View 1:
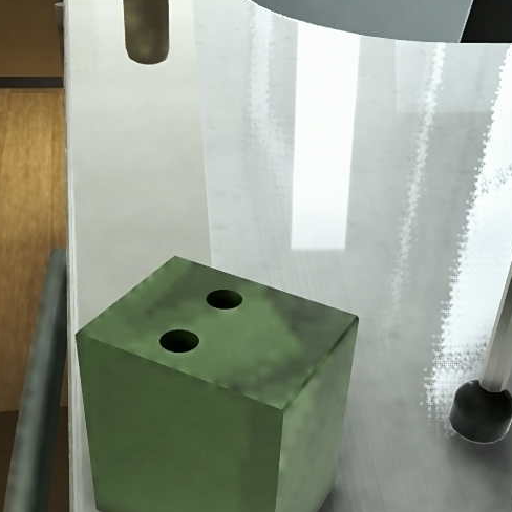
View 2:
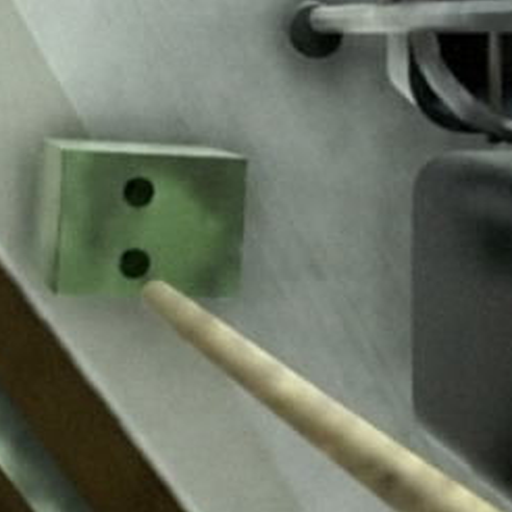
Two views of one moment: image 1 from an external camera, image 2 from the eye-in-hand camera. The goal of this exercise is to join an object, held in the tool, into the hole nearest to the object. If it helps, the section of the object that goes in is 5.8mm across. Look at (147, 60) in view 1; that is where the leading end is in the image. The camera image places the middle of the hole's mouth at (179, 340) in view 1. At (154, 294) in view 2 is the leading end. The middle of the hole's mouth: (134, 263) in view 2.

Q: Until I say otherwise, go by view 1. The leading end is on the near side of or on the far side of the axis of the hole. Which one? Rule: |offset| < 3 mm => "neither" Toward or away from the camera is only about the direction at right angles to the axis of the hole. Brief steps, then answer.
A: Leading end at (147, 60), hole at (179, 340)
Gap along the axis ≈ 45.5 mm
Pushed straight in, it lands at (159, 334)
Its miss has a component of 6.6 px to the far side
Scale that way ≈ 3.46 px/mm
Offset = 6.6 / 3.46 = 1.9 mm
So: neither
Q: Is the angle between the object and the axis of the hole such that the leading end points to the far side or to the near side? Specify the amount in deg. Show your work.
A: If it were straight, the object would be seen about 72° from end-on
It's seen about 72° from end-on
Its rear end leans 72 - 72 = 0°
So: 0°
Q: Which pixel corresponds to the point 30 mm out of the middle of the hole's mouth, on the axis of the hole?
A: (175, 174)
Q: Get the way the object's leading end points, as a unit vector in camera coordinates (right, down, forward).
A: [-0.08, 0.77, 0.63]
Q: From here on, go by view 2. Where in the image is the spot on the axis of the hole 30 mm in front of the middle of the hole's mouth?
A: (160, 282)
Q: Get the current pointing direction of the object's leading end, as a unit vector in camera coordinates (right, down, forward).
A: [-0.34, -0.03, 0.94]
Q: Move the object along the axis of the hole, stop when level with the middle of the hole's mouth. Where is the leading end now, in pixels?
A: (116, 264)
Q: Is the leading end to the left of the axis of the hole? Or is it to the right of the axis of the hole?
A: left
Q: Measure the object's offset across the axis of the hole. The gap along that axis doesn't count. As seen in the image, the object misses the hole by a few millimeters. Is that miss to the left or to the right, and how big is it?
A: To the left, 3.9 mm
